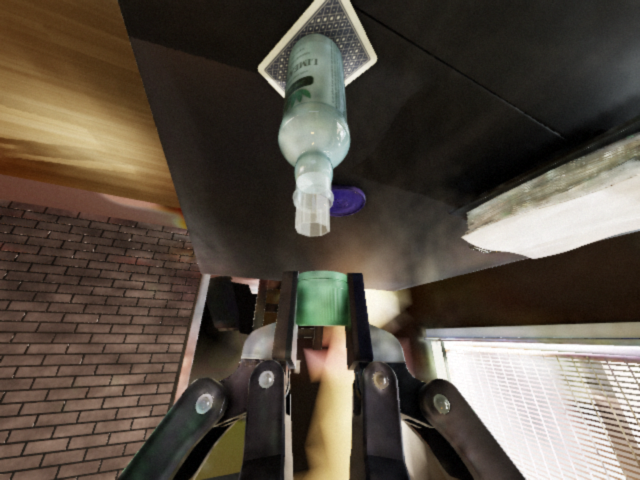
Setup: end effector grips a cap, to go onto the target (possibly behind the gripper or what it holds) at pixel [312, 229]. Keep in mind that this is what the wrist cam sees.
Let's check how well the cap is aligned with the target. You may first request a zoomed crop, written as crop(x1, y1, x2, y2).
crop(230, 150, 420, 340)
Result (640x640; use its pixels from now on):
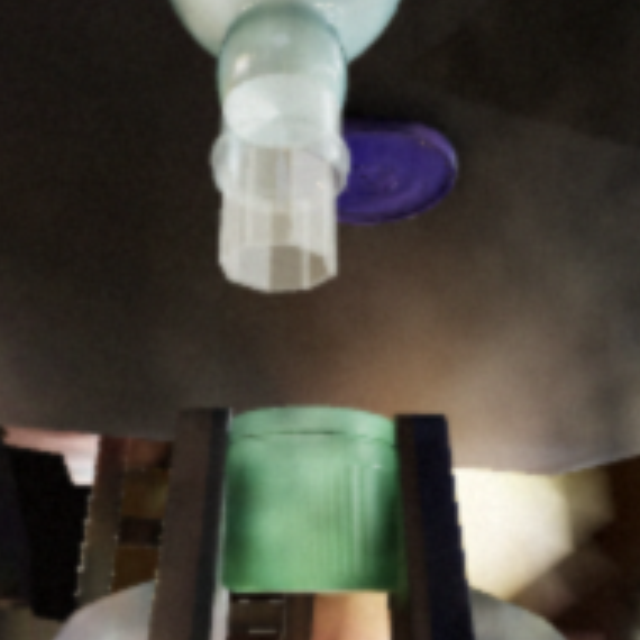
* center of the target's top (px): (278, 267)
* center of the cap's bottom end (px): (310, 427)
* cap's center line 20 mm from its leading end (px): (309, 571)
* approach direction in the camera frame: [0.00, -0.92, 0.40]
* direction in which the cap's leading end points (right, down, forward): [0.01, -0.92, 0.39]
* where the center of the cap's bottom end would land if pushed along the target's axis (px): (310, 249)
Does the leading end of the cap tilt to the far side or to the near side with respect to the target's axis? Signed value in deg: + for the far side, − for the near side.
-1
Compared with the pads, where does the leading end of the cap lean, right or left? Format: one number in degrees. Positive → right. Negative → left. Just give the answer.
0
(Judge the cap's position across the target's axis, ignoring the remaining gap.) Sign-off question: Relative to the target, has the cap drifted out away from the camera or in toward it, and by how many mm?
In toward the camera, 6.8 mm
